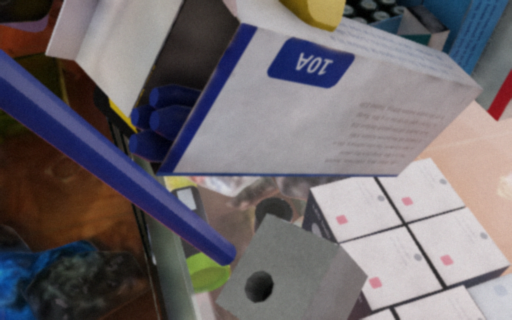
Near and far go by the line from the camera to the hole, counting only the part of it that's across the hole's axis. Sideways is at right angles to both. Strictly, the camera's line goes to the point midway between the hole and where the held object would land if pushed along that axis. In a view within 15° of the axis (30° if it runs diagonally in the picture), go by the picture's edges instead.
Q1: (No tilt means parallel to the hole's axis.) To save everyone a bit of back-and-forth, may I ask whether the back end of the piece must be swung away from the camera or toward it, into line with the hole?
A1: Toward
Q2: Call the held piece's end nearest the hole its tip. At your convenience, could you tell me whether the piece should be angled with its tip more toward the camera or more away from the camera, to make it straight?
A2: Away
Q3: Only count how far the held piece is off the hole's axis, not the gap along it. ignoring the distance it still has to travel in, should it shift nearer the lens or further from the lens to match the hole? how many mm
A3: nearer the lens, 7 mm
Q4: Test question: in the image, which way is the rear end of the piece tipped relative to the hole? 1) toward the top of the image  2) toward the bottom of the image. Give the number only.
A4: 1
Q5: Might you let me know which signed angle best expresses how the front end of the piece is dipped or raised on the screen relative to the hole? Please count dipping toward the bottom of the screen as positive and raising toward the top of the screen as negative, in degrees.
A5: +3°
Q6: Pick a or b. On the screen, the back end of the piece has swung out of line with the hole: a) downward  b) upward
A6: b
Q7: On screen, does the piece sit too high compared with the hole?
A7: Yes
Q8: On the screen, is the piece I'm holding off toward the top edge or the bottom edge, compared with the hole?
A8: top
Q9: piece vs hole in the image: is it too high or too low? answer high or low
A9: high
